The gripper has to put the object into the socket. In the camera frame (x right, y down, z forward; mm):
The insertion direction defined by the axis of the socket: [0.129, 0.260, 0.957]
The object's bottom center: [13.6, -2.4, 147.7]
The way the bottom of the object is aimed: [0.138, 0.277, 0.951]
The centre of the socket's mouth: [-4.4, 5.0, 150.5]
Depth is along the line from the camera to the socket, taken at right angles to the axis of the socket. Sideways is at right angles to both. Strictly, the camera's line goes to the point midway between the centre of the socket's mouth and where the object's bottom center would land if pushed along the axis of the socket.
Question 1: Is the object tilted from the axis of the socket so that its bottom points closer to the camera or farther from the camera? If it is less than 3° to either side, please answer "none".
none
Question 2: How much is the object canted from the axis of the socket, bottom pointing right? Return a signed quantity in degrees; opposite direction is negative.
0
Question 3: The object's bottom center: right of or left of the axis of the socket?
right
